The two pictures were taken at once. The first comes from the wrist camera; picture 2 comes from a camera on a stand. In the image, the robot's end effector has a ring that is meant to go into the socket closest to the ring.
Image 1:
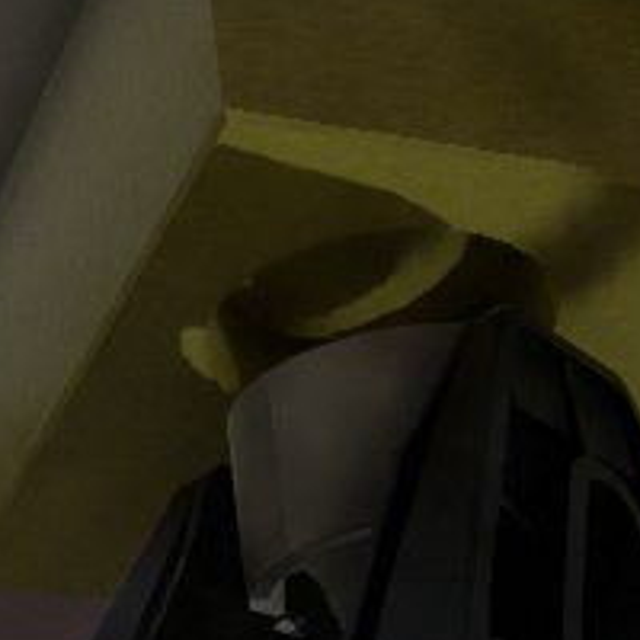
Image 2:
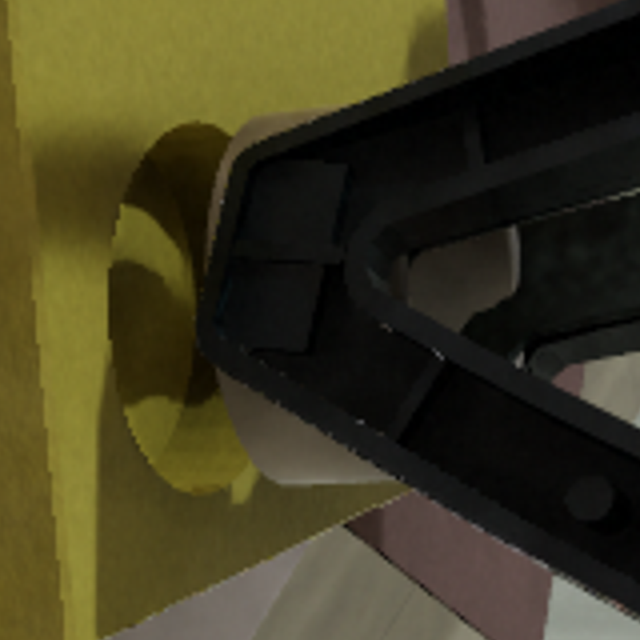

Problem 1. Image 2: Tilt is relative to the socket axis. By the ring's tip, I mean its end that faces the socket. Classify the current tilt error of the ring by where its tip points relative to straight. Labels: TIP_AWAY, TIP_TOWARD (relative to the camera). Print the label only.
TIP_TOWARD
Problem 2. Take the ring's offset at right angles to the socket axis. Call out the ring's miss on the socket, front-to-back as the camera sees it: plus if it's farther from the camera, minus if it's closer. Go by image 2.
-0.9 mm
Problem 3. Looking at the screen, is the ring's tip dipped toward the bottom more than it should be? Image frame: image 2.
Yes
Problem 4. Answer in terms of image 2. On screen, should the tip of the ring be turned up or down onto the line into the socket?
up
